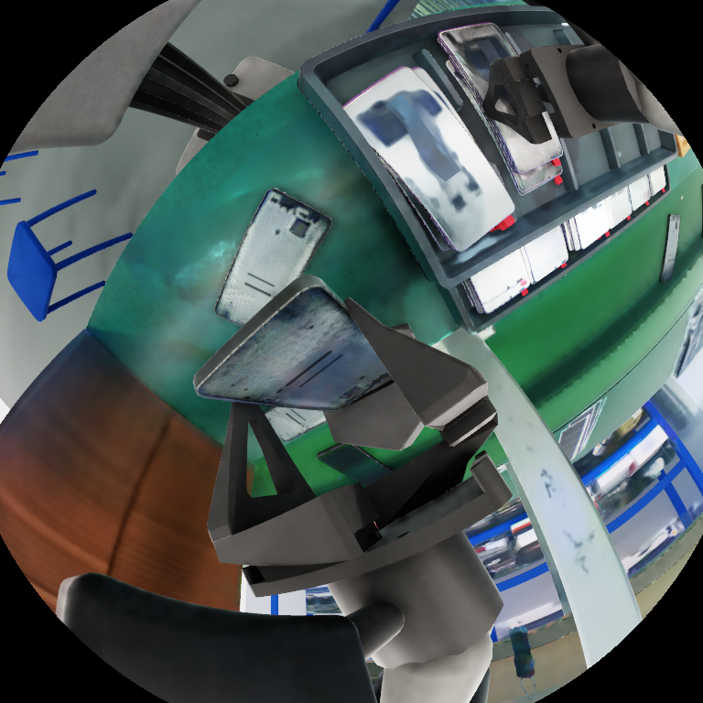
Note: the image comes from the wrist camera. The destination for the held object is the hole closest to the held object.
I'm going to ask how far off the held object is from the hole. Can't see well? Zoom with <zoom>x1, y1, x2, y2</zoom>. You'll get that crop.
<zoom>170, 210, 500, 540</zoom>
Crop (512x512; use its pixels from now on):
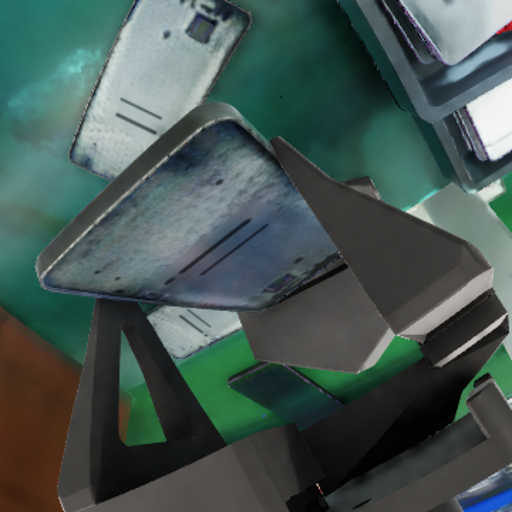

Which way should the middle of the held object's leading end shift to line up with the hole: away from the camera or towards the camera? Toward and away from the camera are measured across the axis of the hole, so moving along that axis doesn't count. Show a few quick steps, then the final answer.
Leading end at (308, 273), hole at (312, 275)
Gap along the axis ≈ 2.4 mm
Pushed straight in, it lands at (309, 273)
Its miss has a component of 2.9 px away from the camera
Scale that way ≈ 1.58 px/mm
Offset = 2.9 / 1.58 = 1.8 mm
Answer: Towards

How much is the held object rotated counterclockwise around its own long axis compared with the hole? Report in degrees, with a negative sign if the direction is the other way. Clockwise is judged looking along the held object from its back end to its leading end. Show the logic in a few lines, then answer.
Across its leading end, its midline runs from (262, 305) to (356, 238)
Matched to the hole, that would run from (259, 298) to (360, 246)
So it's rolled about 8° counterclockwise
Answer: +8

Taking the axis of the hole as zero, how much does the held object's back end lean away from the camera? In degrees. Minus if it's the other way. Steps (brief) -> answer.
Leading end at (308, 273)
50 mm back along its center line: (276, 261)
If it were straight, that would be at (274, 261)
The difference has a component of 1.9 px towards the camera
At about 1.88 px/mm, that's 1.9 / 1.88 = 1.0 mm
Its back end leans asin(1.0 / 50) = 1° that way, so its leading end points away from the camera
Answer: -1

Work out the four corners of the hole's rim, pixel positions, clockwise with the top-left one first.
(251, 295), (369, 233), (378, 251), (258, 313)

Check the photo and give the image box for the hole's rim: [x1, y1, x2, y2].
[251, 233, 378, 313]

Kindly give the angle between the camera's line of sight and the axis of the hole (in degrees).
20°

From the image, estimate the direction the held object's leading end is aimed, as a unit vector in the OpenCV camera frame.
[0.37, 0.23, 0.90]
